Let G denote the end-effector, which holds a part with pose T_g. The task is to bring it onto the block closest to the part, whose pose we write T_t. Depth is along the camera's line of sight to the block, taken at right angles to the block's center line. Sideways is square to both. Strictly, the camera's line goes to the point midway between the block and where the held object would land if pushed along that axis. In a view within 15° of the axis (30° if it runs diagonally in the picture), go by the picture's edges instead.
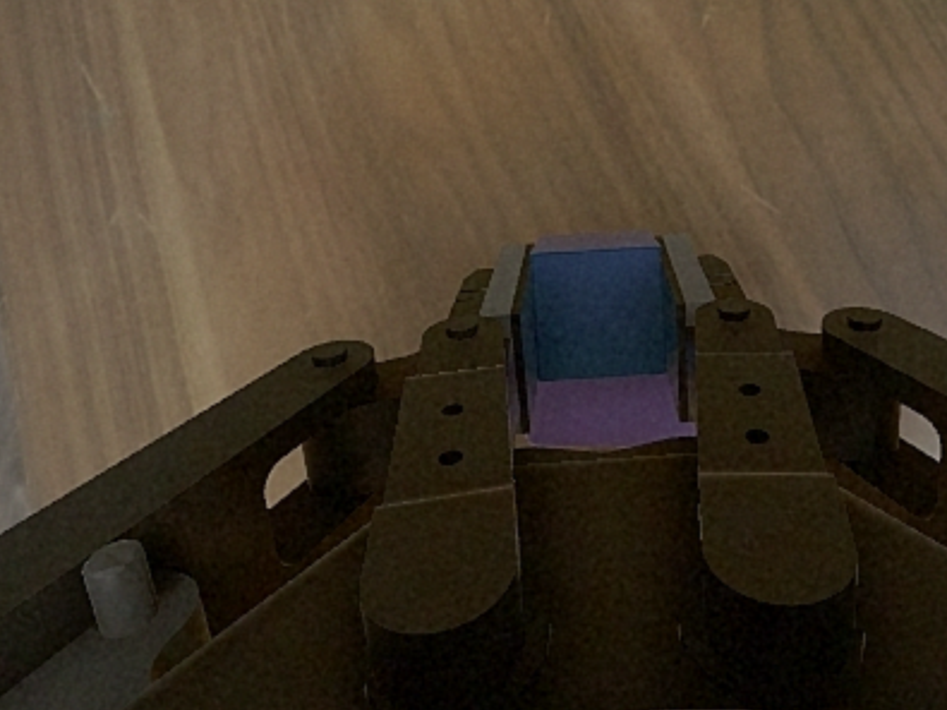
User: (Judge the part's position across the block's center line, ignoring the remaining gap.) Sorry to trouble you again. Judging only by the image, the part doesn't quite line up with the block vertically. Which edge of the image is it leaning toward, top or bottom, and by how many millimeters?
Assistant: Top, 12.0 mm

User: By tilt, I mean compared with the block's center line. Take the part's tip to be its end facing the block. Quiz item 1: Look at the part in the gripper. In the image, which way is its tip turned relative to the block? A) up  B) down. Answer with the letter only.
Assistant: A

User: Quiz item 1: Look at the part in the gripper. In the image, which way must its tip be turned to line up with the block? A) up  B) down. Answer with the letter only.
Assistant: B

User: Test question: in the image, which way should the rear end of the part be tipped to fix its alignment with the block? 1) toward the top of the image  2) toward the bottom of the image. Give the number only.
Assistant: 1

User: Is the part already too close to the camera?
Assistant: No

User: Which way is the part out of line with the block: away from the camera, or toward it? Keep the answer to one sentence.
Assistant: It is out of line away from the camera.

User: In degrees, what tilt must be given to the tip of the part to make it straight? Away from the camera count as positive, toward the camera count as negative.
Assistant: -23°
